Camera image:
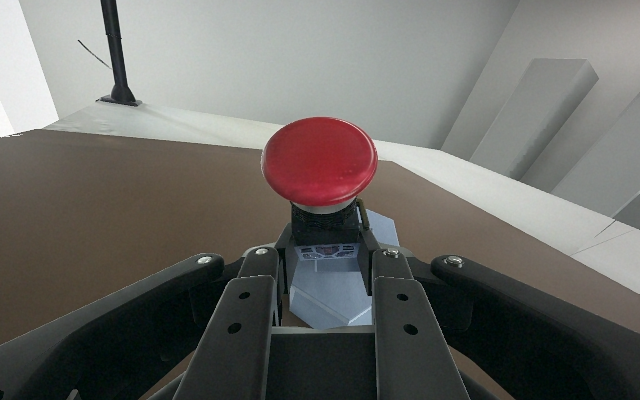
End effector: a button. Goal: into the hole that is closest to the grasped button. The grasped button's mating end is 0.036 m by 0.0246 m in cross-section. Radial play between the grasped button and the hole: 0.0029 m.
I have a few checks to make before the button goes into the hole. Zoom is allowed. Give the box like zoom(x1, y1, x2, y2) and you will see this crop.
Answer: zoom(260, 120, 460, 320)
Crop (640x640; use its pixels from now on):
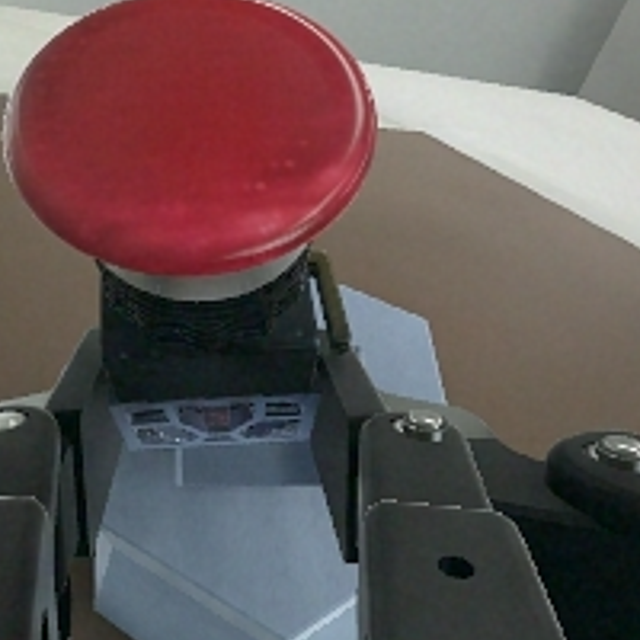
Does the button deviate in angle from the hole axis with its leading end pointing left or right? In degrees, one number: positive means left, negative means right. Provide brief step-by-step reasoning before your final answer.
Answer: Leading end at (215, 392)
50 mm back along its center line: (195, 250)
If it were straight, that would be at (198, 245)
The difference has a component of 3.3 px left
At about 7.23 px/mm, that's 3.3 / 7.23 = 0.5 mm
Its rear end leans asin(0.5 / 50) = 1° that way, so its leading end points right
Answer: -1
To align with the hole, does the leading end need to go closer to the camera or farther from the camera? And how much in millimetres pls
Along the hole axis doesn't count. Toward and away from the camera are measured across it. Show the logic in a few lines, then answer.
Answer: Leading end at (215, 392), hole at (270, 411)
Gap along the axis ≈ 8.2 mm
Pushed straight in, it lands at (217, 408)
Its miss has a component of 4.4 px farther from the camera
Scale that way ≈ 4.54 px/mm
Offset = 4.4 / 4.54 = 1.0 mm
Answer: 1.0 mm closer
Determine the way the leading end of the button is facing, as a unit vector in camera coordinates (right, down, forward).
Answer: [0.09, 0.56, 0.82]
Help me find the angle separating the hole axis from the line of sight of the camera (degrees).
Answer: 22
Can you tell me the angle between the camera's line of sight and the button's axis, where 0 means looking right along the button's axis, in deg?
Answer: 23
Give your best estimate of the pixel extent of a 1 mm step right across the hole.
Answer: 4.8
